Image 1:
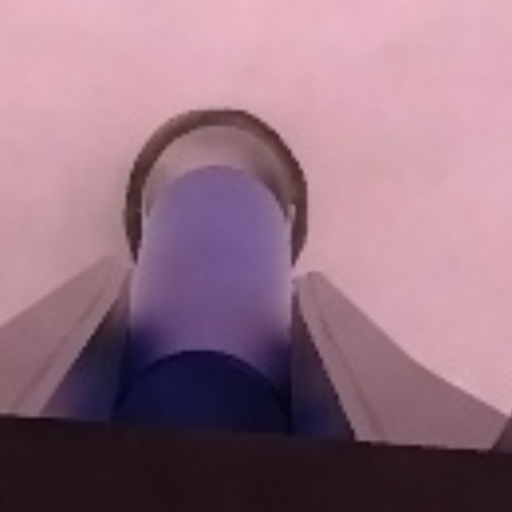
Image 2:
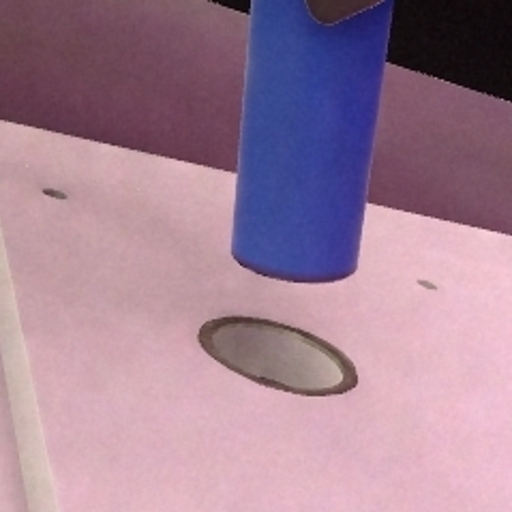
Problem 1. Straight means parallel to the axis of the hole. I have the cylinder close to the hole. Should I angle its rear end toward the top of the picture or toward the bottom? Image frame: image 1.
Top

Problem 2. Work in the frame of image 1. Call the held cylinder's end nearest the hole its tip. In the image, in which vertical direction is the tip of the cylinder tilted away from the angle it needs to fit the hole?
Up

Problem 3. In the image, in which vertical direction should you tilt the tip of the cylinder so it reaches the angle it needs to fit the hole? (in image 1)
Down

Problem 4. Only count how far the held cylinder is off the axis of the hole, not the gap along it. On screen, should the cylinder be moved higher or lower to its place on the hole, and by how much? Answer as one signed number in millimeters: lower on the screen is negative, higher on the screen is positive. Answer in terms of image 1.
+1.6 mm

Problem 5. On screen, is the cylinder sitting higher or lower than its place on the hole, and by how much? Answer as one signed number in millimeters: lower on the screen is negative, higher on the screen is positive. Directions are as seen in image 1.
-1.6 mm

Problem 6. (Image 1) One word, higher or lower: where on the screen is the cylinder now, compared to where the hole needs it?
lower
